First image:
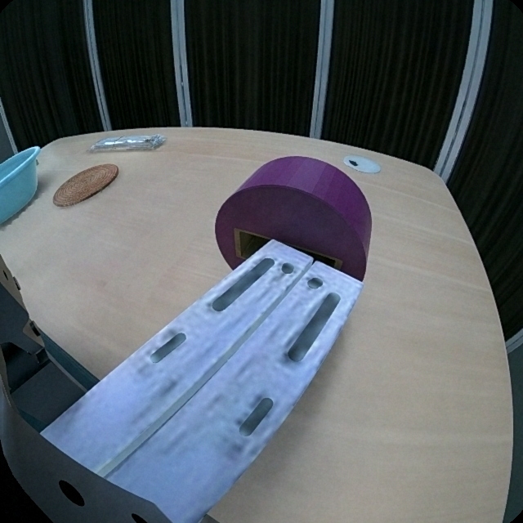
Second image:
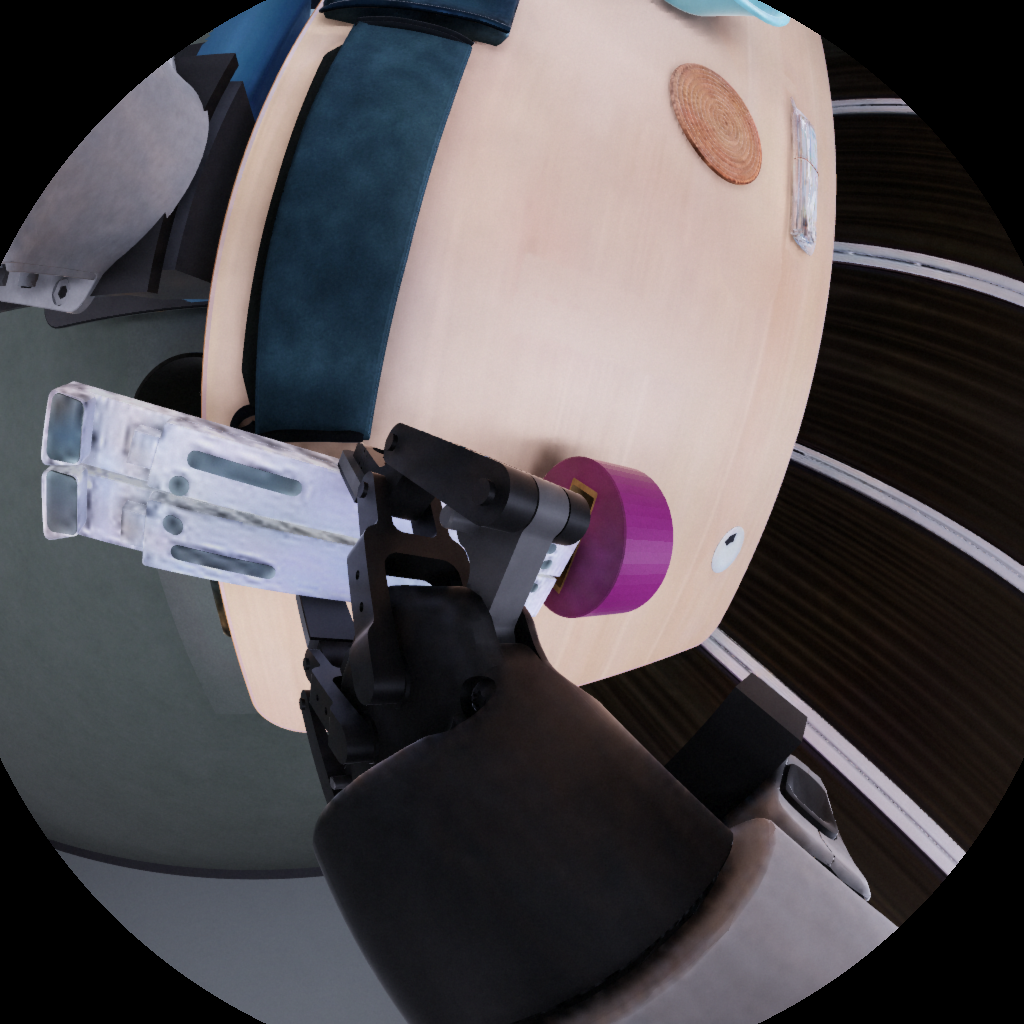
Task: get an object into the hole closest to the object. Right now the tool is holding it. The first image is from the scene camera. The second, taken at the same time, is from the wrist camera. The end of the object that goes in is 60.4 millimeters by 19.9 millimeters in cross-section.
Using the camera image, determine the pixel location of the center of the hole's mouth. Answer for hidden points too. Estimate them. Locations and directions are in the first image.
(284, 258)

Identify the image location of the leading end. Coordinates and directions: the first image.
(313, 271)

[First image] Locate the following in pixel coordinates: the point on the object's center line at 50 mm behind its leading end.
(266, 328)

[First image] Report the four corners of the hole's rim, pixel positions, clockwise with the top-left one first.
(239, 230), (336, 260), (327, 285), (241, 256)

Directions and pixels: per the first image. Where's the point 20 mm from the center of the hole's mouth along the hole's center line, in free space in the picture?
(273, 280)

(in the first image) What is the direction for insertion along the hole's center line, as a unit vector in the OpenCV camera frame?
[0.40, -0.67, 0.62]

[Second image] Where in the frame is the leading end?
(549, 571)

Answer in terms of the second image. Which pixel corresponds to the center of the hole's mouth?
(566, 536)

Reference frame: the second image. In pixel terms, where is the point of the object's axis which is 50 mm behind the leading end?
(490, 561)

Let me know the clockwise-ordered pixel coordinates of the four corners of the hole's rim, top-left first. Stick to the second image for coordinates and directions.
(572, 483), (594, 498), (560, 588), (542, 568)

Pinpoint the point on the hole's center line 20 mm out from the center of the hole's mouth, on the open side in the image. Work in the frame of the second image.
(541, 534)

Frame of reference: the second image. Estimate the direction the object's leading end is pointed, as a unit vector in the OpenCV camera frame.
[0.72, 0.21, 0.66]

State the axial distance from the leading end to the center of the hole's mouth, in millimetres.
11 mm

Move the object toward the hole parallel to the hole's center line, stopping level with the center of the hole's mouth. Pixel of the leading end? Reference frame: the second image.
(562, 571)

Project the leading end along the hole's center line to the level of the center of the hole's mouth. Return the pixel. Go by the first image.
(318, 259)

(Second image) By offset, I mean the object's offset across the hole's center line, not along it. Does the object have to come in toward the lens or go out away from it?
in

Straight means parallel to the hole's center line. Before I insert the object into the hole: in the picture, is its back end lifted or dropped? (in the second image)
Lifted

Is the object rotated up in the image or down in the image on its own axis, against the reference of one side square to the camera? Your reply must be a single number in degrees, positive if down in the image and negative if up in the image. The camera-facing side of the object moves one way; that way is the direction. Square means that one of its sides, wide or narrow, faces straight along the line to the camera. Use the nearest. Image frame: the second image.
+27

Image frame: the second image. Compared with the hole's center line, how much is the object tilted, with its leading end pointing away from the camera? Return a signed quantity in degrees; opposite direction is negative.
+13

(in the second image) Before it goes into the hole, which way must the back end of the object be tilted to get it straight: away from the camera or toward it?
The back end must be tilted 13° away from the camera.

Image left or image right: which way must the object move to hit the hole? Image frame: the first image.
Image left

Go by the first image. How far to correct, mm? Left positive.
20 mm

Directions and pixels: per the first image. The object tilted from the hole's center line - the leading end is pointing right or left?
right

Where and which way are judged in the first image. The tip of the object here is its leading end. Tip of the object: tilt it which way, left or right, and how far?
13° to the left
